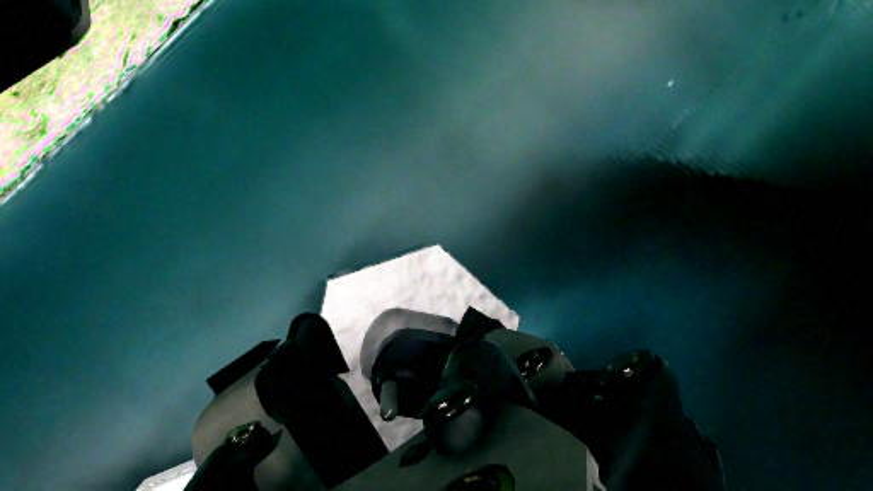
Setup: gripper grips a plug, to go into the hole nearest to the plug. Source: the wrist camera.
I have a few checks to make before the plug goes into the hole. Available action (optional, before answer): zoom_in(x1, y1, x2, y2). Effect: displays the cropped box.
zoom_in(340, 230, 550, 440)
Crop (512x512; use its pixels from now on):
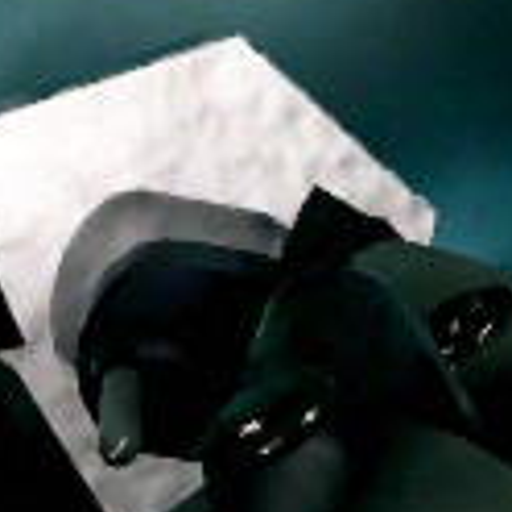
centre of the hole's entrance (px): (182, 308)
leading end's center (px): (205, 339)
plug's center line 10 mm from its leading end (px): (208, 382)
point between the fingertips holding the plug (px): (204, 341)
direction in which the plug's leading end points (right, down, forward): [-0.05, -0.27, 0.96]
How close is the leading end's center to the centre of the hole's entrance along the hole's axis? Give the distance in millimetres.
Unclear when looking along the axis: about 13 to 34 mm. A side view would settle it.
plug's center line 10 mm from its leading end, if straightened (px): (218, 356)
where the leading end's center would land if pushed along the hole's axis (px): (183, 308)
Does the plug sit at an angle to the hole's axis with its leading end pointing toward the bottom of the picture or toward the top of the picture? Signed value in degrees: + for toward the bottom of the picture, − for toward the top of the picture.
-16
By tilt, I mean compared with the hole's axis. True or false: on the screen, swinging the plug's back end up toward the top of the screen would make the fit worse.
False
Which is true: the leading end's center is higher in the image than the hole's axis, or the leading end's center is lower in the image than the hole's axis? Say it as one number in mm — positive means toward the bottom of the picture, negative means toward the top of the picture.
0.1
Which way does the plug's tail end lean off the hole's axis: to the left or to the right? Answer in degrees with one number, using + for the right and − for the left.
-6
